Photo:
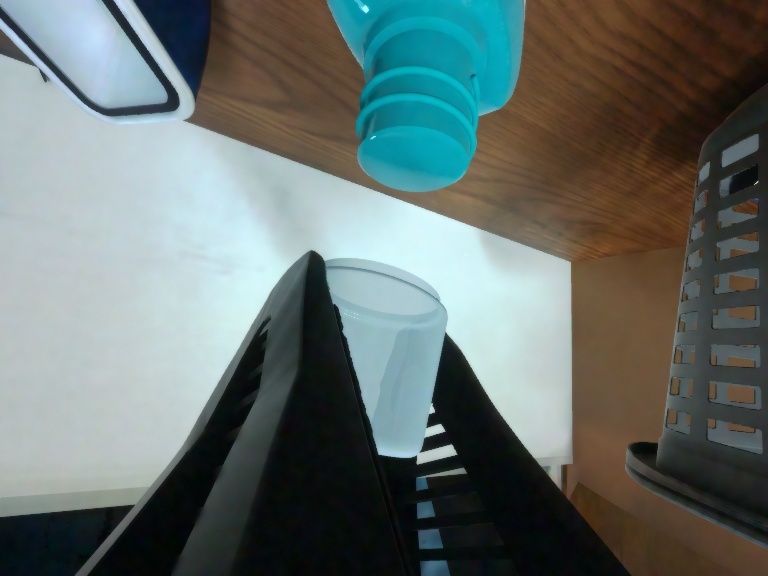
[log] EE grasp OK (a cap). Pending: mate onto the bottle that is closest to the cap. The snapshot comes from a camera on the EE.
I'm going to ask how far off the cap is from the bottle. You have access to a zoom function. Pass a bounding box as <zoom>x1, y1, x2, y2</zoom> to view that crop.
<zoom>190, 10, 610, 430</zoom>
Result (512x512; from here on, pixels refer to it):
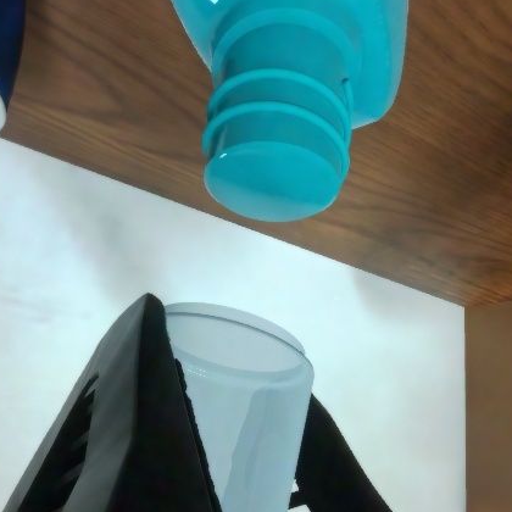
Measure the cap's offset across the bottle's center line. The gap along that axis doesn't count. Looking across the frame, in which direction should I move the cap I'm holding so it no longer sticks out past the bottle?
To the right.
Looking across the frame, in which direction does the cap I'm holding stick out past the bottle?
To the left.
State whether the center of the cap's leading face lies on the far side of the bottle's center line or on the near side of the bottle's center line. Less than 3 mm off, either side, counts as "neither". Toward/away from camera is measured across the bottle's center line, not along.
far side
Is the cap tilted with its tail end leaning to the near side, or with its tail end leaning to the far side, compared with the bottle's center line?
near side
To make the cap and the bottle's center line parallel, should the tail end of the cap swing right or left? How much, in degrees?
right, 7°
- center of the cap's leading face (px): (227, 342)
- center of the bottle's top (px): (269, 192)
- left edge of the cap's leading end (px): (153, 324)
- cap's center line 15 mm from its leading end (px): (207, 417)
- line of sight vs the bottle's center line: 59°
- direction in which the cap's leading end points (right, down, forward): [0.23, -0.90, 0.38]
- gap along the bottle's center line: 29.7 mm
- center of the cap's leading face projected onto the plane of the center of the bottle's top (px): (245, 202)
